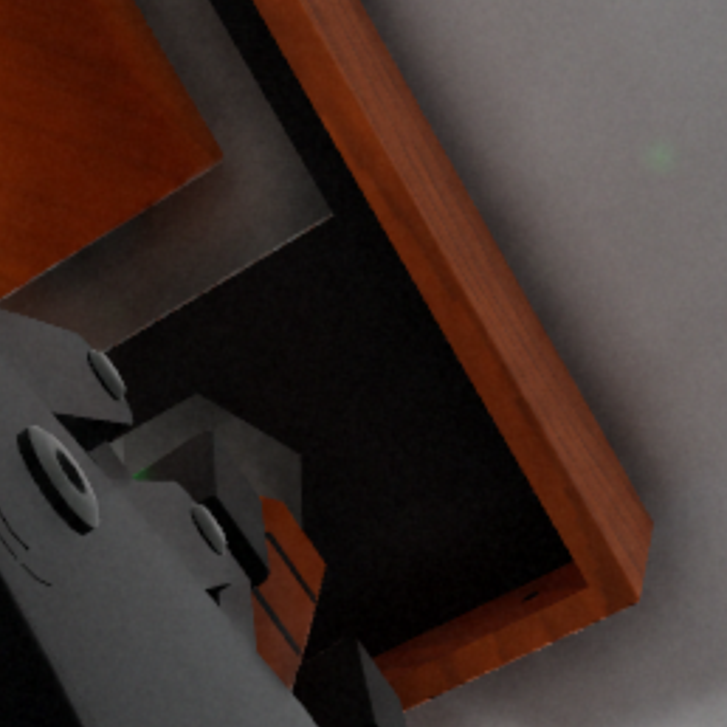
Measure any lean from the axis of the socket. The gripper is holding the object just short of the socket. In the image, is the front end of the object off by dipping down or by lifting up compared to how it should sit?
up

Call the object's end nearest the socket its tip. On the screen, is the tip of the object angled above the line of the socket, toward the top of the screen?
Yes

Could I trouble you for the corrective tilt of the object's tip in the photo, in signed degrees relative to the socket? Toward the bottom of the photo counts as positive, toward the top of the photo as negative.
+7°

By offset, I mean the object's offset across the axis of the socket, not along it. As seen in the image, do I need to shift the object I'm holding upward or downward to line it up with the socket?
downward

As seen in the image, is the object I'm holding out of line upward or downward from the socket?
upward

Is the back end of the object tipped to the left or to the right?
right

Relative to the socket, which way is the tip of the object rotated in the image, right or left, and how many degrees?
Left, 5 degrees

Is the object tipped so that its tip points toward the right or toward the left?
Its tip points toward the left.

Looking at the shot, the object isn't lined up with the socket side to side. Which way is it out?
Right

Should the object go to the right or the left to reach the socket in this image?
The left
